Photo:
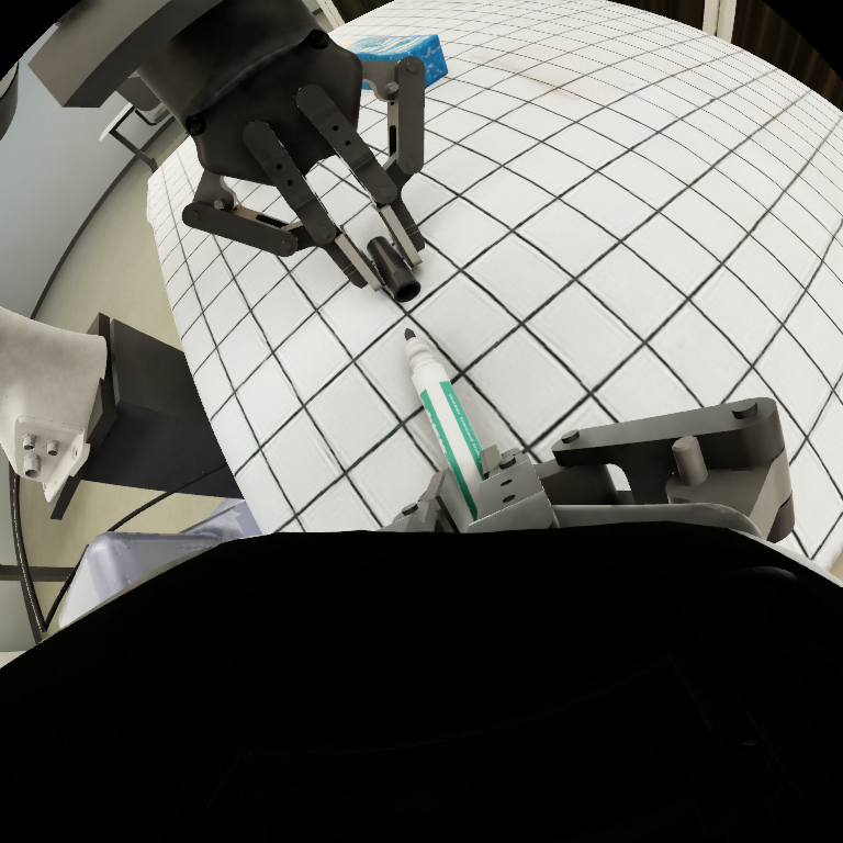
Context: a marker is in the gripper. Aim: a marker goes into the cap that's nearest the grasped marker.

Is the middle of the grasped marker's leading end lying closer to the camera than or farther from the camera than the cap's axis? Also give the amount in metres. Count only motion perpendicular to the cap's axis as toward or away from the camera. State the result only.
closer, 0.0060 m
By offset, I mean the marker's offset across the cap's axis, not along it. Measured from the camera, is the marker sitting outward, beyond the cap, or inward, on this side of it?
Inward
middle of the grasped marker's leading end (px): [406, 328]
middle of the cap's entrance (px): [407, 292]
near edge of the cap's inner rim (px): [404, 285]
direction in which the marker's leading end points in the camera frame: [-0.37, -0.86, 0.35]
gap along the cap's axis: 0.0235 m
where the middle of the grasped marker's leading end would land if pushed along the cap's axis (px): [387, 296]
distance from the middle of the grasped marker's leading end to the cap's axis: 0.0117 m
